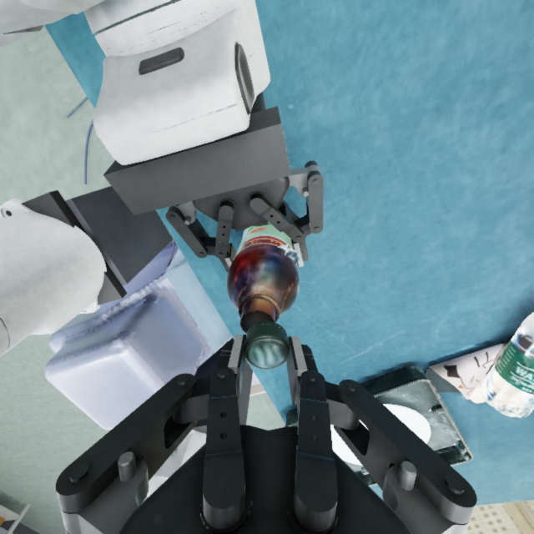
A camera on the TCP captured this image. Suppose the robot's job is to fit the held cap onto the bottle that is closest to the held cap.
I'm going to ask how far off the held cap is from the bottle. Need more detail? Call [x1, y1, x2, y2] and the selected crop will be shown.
[200, 260, 300, 360]
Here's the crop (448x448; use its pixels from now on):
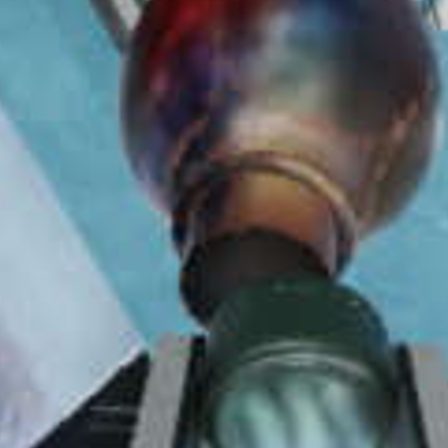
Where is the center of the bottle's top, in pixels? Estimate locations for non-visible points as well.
(256, 288)
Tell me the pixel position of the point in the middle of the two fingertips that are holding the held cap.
(296, 419)
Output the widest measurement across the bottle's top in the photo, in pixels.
156
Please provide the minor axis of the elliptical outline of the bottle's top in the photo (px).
123
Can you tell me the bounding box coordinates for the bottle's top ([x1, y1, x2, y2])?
[178, 224, 333, 348]
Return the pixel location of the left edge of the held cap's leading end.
(205, 341)
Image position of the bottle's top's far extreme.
(250, 348)
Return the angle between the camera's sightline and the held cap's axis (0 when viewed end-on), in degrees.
41.6
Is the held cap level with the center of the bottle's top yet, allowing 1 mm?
No
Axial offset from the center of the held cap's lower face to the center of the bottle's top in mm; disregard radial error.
11 mm
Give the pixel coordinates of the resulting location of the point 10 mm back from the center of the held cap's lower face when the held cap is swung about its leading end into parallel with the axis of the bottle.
(294, 397)
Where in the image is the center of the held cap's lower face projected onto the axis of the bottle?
(249, 335)
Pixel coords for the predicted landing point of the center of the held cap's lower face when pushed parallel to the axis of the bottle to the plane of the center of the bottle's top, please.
(302, 300)
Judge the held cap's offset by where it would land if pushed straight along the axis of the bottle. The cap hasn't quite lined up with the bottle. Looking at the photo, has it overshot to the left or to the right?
It has overshot to the right.
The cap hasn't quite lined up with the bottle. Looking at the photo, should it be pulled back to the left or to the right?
It should be pulled back to the left.
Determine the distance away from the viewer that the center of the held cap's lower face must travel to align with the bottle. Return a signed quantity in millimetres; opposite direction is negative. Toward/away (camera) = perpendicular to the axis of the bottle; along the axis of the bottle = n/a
-2
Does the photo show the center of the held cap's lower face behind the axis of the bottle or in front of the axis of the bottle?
Behind
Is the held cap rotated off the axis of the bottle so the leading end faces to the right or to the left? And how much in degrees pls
3.1 degrees left
